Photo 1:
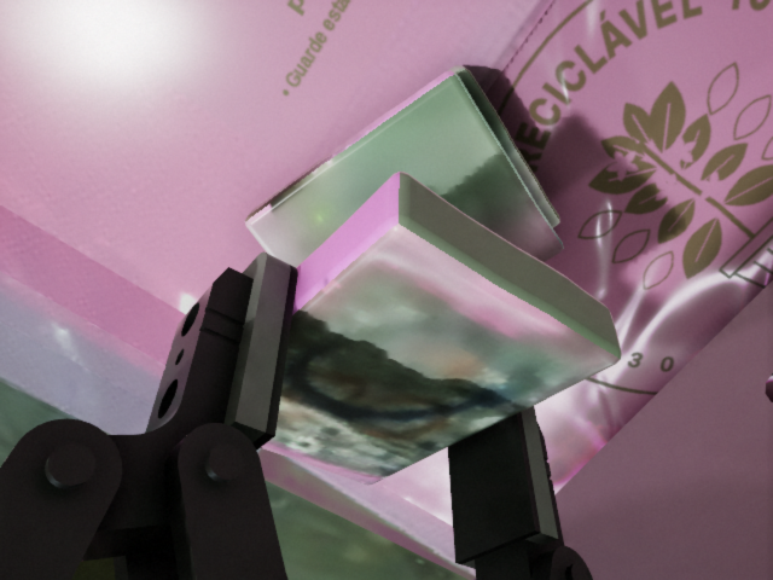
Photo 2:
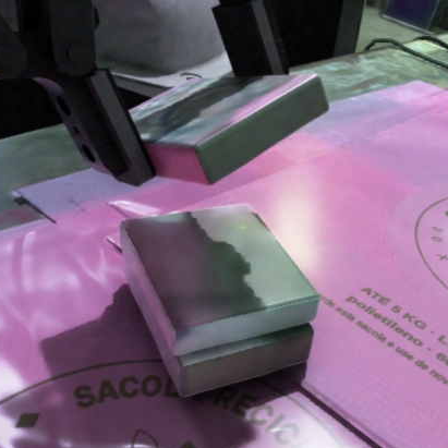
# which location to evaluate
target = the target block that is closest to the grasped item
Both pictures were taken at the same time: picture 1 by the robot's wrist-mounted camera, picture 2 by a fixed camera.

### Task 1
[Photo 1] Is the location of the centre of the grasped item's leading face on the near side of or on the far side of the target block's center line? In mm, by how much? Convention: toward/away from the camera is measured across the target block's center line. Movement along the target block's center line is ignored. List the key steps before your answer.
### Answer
Photo 1: leading end at [382, 338], target block at [404, 236]
Photo 2: leading end at [207, 140], target block at [217, 255]
Let g be the gap along the axis, d the offset away from photo 1's camera, and s the offset to the right in photo 1
s ≈ -6.1 mm
In photo 1 it looks 22.0 mm out along the axis: 0.3 g + 0.95 d + 0.05 s = 22.0
In photo 2 it looks 41.9 mm out along the axis: 0.8 g + 0.09 d - 0.59 s = 41.9
Solving: g = 46.9 mm, d = 8.7 mm
So: Far side, 8.7 mm
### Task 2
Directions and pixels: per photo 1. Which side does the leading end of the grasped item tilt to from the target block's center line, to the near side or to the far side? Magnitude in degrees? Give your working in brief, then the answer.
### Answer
If it were straight, the grasped item would be seen about 27° from end-on
It's seen about 54° from end-on
Its tail end leans 54 - 27 = 27° to the far side, so its leading end points to the near side
So: Near side, 27°
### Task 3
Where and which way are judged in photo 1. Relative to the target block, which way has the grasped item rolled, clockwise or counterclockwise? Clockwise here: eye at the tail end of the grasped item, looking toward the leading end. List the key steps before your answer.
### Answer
Across its leading end, its midline runs from [271, 285] to [473, 383]
Matched to the target block, that would run from [297, 267] to [448, 394]
So it's rolled about 16° counterclockwise
So: Counterclockwise
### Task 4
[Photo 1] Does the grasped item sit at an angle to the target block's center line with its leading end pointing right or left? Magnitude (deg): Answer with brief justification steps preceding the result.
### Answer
Leading end at [382, 338]
10 mm back along its center line: [380, 377]
If it were straight, that would be at [381, 361]
The difference has a component of 2.3 px left
At about 4.81 px/mm, that's 2.3 / 4.81 = 0.5 mm
Its tail end leans asin(0.5 / 10) = 3° that way, so its leading end points right
So: Right, 3°
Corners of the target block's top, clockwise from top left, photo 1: [239, 222], [453, 68], [566, 251], [364, 375]
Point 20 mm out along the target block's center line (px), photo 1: [406, 260]
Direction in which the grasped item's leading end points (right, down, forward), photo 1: [0.04, -0.76, 0.64]
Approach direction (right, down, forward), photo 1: [0.00, -0.38, 0.92]
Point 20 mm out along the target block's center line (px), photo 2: [221, 214]
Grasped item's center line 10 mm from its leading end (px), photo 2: [196, 115]
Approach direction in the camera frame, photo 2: [-0.19, 0.79, 0.58]
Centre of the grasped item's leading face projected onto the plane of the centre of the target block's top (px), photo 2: [200, 243]
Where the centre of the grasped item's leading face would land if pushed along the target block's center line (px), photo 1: [383, 265]
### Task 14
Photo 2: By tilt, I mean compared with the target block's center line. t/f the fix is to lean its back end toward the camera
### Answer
true
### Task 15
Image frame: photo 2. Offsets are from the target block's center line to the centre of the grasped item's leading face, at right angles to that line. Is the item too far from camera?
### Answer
Yes
